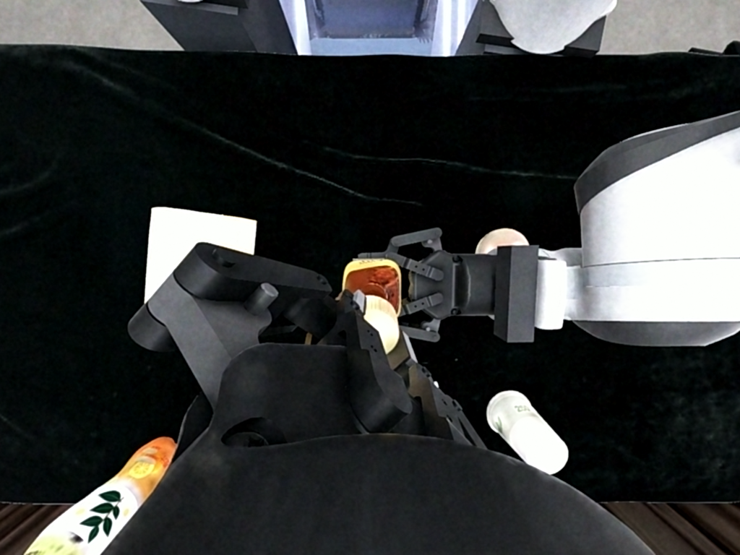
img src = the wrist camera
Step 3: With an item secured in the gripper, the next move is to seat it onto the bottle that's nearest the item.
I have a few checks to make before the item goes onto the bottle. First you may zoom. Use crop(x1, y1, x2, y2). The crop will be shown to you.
crop(310, 260, 410, 360)
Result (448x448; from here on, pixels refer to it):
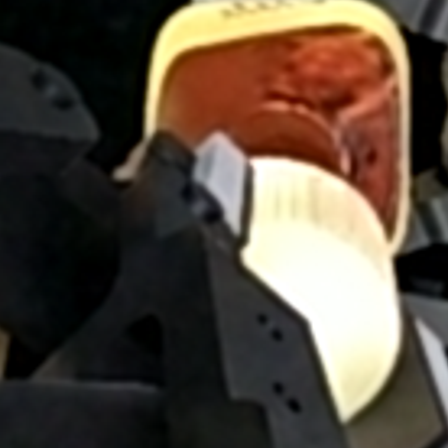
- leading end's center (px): (281, 258)
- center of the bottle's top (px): (281, 195)
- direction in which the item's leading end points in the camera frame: [0.02, -0.21, 0.98]
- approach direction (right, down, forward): [0.00, -0.09, 1.00]
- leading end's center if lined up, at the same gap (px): (283, 231)
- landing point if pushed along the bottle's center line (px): (279, 219)
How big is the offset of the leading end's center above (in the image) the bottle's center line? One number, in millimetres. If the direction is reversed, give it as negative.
-4.0
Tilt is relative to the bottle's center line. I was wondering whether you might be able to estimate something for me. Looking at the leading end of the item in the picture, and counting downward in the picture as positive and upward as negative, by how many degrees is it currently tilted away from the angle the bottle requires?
-7°
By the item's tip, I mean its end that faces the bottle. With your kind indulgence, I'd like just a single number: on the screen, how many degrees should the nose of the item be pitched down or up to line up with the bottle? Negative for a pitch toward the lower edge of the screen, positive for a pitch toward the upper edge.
-7°
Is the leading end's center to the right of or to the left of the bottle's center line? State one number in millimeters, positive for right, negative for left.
-0.4
